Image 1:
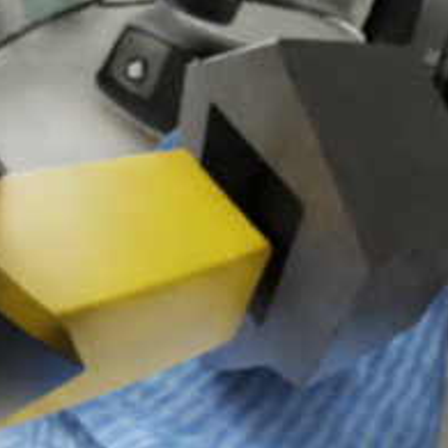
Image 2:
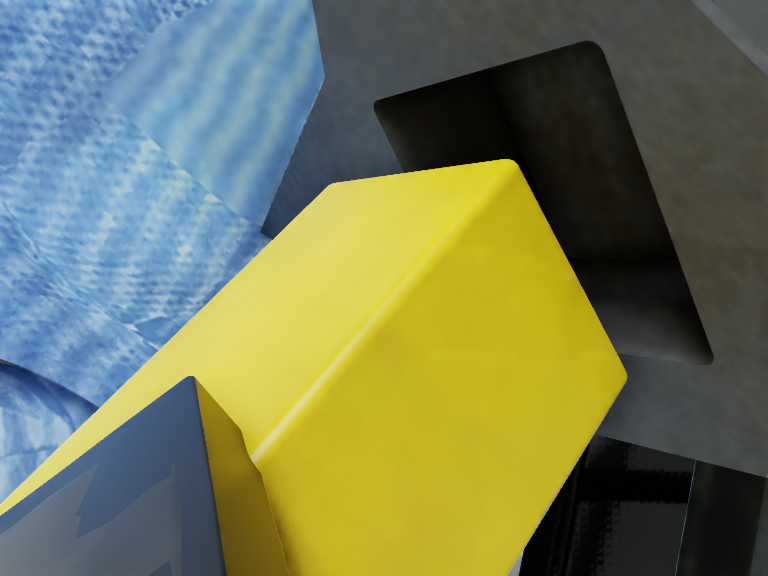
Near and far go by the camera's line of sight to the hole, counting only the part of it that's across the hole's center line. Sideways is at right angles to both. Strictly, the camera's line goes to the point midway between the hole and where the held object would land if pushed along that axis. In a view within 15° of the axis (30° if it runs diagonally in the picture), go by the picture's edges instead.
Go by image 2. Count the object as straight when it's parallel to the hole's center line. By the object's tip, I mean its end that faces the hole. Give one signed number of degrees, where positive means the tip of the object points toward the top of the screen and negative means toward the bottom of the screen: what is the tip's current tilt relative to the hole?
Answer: 9

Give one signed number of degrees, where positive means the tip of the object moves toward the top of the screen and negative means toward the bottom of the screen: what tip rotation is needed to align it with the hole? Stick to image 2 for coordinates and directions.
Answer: -9

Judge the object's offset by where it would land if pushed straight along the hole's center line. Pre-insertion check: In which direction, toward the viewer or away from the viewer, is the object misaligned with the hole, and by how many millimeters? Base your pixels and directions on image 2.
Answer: Away from the viewer, 4.5 mm

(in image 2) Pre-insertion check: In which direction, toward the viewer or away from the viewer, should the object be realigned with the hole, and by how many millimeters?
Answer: Toward the viewer, 4.5 mm

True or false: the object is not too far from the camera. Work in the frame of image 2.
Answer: False

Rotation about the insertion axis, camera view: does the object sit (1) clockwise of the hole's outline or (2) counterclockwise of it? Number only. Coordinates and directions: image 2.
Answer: 1

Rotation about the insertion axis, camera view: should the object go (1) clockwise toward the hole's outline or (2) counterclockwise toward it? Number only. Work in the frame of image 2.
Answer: 2

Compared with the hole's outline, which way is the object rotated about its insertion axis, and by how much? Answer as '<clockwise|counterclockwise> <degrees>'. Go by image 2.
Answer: clockwise 2
